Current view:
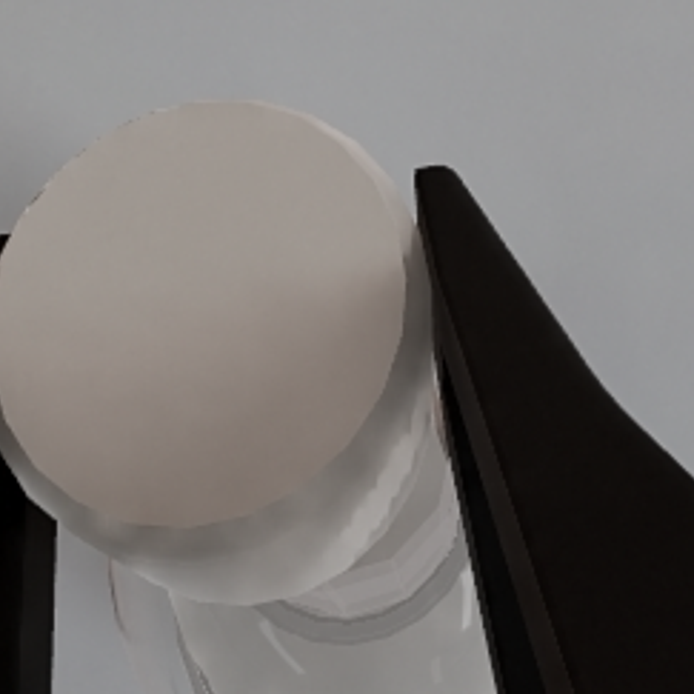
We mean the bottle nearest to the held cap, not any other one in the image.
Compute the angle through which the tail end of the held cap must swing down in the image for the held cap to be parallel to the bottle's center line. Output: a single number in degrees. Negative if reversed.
-1
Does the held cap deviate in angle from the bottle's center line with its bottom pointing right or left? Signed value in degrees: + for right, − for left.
-1
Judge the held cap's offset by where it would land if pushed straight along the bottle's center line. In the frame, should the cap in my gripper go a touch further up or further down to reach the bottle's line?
up
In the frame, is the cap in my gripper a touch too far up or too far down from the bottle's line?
down
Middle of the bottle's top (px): (322, 441)
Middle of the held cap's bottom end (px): (248, 399)
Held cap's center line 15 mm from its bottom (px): (223, 355)
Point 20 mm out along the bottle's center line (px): (300, 395)
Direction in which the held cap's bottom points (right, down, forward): [0.14, 0.44, 0.89]
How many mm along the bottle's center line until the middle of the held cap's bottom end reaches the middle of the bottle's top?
Hard to tell from nearly end-on: about 17 to 31 mm. A look from the side would help.
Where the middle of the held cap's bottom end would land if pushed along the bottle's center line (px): (280, 451)
